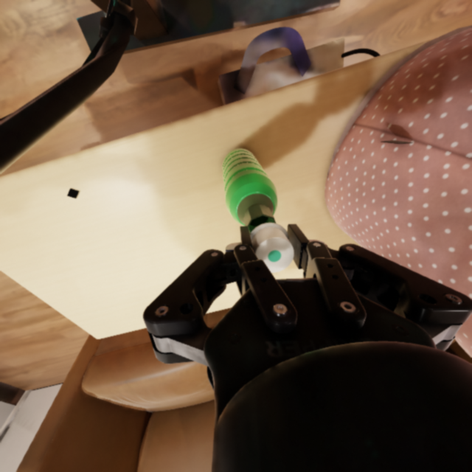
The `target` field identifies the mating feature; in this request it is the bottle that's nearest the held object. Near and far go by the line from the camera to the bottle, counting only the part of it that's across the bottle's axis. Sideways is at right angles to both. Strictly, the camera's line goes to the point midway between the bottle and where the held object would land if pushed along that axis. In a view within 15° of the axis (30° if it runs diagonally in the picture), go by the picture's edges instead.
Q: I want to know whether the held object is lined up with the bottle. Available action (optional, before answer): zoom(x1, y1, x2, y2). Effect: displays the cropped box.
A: zoom(220, 190, 320, 290)
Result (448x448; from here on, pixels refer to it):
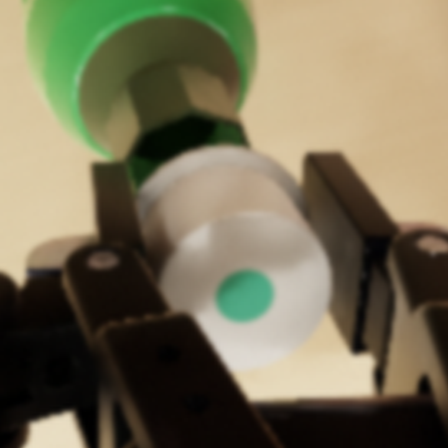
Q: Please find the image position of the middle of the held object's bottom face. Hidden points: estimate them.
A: (215, 234)
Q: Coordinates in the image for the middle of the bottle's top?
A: (187, 171)
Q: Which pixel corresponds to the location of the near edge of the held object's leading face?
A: (183, 151)
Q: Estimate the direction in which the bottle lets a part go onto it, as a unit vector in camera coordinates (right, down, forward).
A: [-0.09, -0.57, 0.82]
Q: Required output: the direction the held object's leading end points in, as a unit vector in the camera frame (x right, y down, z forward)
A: [-0.07, -0.41, 0.91]
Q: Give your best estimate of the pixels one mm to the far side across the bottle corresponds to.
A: 4.0
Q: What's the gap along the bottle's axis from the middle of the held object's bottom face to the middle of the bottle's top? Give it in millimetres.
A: 19.2 mm
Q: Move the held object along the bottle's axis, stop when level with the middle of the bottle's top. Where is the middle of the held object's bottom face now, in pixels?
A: (194, 178)
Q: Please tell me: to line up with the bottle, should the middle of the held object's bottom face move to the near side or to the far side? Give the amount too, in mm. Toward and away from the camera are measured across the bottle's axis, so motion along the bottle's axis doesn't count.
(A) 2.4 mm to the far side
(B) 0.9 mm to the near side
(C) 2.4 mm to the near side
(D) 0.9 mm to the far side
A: C
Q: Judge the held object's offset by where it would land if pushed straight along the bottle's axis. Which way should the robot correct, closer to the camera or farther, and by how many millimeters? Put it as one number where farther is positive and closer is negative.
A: -2.4 mm
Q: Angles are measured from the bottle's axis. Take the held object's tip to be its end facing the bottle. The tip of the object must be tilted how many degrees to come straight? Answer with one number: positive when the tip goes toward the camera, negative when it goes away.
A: +11°
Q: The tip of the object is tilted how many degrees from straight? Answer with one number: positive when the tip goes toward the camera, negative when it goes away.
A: -11°
